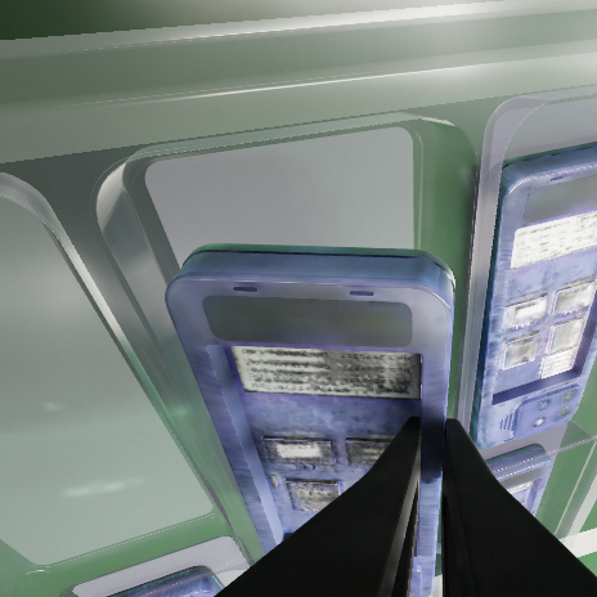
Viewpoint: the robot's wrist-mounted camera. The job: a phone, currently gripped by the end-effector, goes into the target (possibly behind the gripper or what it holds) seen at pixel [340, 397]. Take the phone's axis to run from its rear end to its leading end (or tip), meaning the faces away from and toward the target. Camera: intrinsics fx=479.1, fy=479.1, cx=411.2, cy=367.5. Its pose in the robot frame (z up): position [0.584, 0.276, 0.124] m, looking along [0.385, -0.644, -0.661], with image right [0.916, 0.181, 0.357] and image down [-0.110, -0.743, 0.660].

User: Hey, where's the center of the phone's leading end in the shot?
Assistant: x=357, y=452
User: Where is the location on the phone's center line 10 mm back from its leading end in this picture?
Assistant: x=352, y=481
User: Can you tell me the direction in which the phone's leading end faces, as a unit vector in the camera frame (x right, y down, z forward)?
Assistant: [0.06, -0.66, 0.75]
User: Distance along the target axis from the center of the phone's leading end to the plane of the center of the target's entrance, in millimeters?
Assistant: 22.5 mm
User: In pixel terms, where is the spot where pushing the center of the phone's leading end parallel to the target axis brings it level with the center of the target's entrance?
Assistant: x=337, y=396
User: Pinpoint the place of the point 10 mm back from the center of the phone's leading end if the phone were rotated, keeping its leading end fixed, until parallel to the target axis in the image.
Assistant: x=368, y=480
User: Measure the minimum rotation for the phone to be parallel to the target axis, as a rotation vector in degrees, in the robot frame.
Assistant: [-1, 25, 0]
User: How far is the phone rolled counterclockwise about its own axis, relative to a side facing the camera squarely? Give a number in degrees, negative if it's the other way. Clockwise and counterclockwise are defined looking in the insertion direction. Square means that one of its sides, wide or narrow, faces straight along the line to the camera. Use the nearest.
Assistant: 11
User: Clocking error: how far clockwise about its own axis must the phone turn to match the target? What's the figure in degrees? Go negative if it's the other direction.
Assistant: -1
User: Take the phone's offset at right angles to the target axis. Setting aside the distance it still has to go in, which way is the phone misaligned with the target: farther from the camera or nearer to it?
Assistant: Nearer
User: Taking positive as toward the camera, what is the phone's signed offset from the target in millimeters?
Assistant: +1.0 mm
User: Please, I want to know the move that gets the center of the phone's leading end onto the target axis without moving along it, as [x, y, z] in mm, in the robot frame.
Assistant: [1.1, -0.7, 0.0]
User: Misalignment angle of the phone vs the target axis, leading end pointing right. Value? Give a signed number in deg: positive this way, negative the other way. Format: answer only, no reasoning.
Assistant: 24
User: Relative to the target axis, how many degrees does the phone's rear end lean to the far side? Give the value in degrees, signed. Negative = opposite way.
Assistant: -7
